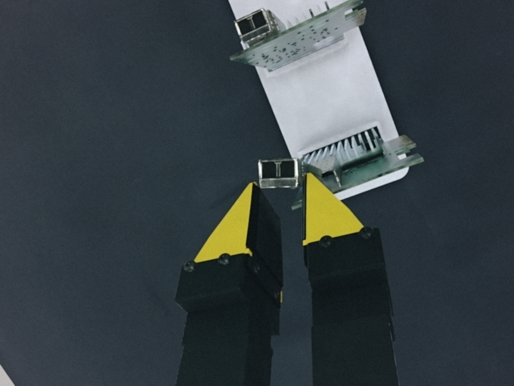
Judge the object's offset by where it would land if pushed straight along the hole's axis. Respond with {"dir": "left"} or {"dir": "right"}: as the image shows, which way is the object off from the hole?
{"dir": "left"}

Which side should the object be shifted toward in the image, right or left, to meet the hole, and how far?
Right, 6 mm

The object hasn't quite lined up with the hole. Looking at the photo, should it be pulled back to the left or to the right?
It should be pulled back to the right.

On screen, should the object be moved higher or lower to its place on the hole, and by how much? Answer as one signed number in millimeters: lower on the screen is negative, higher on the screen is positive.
-3 mm

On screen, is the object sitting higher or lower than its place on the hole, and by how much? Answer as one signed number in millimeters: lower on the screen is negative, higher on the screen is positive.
+3 mm

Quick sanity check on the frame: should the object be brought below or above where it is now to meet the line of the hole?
Below

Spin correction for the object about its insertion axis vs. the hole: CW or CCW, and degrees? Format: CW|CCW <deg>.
CCW 19

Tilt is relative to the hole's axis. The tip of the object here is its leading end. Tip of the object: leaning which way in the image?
Right

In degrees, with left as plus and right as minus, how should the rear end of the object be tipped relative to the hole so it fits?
-6°

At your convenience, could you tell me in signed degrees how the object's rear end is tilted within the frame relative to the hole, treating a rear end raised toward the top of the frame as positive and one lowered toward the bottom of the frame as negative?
+13°

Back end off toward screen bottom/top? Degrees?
Toward screen top, 13°

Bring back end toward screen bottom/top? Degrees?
Toward screen bottom, 13°

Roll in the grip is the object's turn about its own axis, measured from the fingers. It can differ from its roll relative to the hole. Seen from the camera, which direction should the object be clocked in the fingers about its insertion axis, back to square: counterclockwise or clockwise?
counterclockwise

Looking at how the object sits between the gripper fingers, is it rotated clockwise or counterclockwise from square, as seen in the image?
Clockwise
